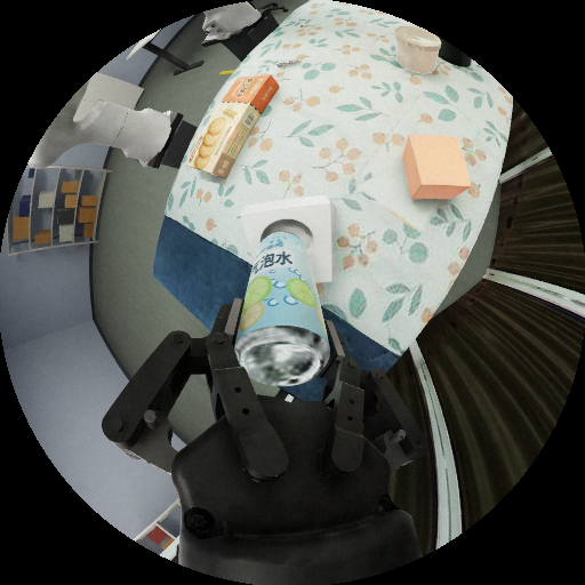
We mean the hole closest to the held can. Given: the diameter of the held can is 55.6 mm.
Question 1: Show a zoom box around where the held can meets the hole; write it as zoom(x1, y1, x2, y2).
zoom(140, 210, 440, 510)
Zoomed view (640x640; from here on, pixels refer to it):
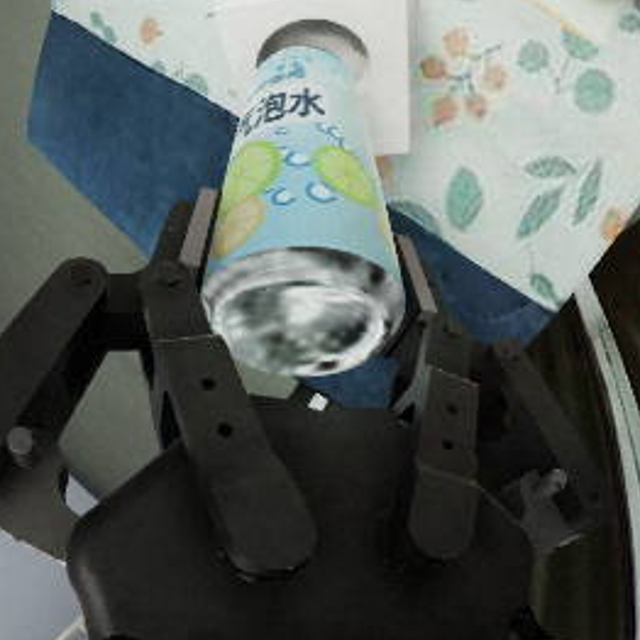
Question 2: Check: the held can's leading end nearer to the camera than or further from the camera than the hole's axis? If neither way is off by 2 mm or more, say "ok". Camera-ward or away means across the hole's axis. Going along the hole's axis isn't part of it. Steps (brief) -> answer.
Leading end at (302, 90), hole at (313, 71)
Gap along the axis ≈ 5.9 mm
Pushed straight in, it lands at (303, 84)
Its miss has a component of 12.9 px further from the camera
Scale that way ≈ 1.6 px/mm
Offset = 12.9 / 1.6 = 8.1 mm
Final answer: further
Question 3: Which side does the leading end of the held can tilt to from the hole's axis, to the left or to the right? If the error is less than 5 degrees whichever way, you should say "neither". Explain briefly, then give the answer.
Leading end at (302, 90)
50 mm back along its center line: (302, 139)
If it were straight, that would be at (300, 152)
The difference has a component of 1.8 px to the right
At about 2.32 px/mm, that's 1.8 / 2.32 = 0.8 mm
Its tail end leans asin(0.8 / 50) = 1° that way, so its leading end points to the left
Final answer: neither
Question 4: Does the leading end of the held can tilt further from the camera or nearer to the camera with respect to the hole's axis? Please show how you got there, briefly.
Leading end at (302, 90)
50 mm back along its center line: (302, 139)
If it were straight, that would be at (300, 152)
The difference has a component of 12.0 px nearer to the camera
At about 1.78 px/mm, that's 12.0 / 1.78 = 6.7 mm
Its tail end leans asin(6.7 / 50) = 8° that way, so its leading end points further from the camera
Final answer: further
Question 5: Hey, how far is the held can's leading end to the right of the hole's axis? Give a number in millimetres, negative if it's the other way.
-5.3
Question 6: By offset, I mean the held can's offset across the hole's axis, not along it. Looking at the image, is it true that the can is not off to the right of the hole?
Yes
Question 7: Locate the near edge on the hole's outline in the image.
(315, 18)
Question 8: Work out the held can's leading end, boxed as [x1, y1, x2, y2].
[254, 44, 351, 131]
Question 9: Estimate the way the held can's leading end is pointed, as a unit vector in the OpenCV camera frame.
[-0.04, -0.59, 0.81]
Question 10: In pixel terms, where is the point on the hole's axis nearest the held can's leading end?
(313, 77)
